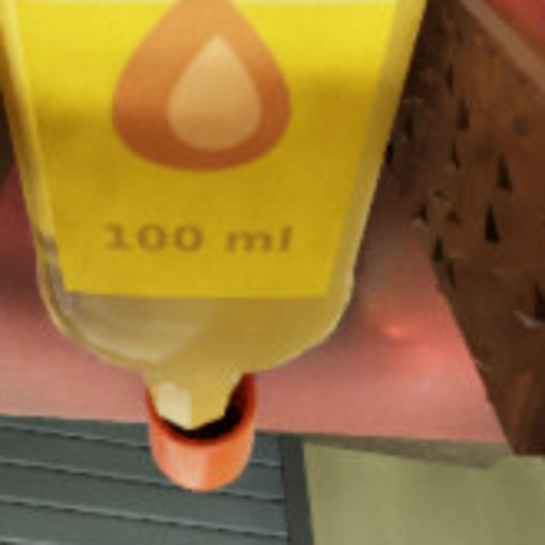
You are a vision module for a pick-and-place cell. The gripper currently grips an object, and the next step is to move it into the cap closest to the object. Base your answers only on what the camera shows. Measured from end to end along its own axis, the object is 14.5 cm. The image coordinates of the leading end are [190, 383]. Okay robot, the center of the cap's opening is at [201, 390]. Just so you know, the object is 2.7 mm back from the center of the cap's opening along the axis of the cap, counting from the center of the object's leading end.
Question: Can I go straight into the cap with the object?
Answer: Not yet. Shift the object 2.0 mm right. Then push it straight in.
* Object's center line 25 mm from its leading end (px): [192, 308]
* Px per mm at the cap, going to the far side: 5.5
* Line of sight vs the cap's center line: 25.2°
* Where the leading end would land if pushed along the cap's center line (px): [190, 390]
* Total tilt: 1.0°
